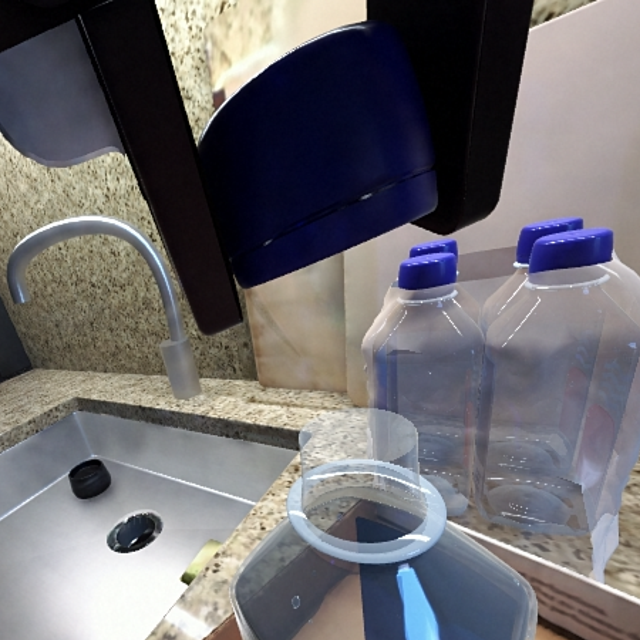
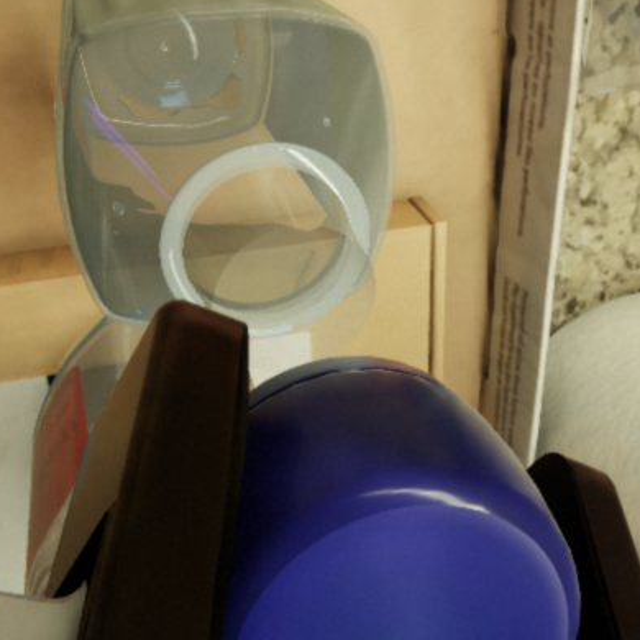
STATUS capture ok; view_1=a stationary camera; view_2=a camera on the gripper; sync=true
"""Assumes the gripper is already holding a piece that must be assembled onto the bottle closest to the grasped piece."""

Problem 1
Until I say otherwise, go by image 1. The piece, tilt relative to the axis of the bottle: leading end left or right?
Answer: Right
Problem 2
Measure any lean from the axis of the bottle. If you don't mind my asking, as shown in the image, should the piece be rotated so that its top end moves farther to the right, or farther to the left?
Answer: Its top end should move 11.1° farther to the right.
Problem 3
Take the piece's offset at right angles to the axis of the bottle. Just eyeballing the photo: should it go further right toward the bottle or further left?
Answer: It should go further right.
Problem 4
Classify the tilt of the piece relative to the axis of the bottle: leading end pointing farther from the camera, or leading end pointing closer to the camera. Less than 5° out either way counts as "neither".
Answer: neither
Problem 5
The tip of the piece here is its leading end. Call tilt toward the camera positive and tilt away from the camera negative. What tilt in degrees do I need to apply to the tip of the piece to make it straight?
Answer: -3.7°
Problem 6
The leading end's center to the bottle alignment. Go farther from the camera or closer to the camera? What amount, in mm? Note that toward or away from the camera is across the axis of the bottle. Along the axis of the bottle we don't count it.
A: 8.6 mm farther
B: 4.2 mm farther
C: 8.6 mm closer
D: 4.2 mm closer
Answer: B
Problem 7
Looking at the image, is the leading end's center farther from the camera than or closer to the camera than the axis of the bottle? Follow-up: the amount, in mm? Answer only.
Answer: Closer, 4.2 mm
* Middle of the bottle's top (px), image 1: [355, 433]
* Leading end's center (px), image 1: [329, 253]
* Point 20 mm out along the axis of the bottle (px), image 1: [348, 341]
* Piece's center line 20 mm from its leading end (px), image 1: [289, 114]
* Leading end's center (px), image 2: [339, 496]
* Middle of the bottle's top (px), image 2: [296, 302]
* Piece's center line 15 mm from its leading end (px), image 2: [380, 597]
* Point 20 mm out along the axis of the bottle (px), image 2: [337, 385]
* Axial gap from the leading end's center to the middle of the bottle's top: 36.3 mm
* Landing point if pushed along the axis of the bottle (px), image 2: [263, 312]
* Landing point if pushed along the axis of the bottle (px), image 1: [345, 444]
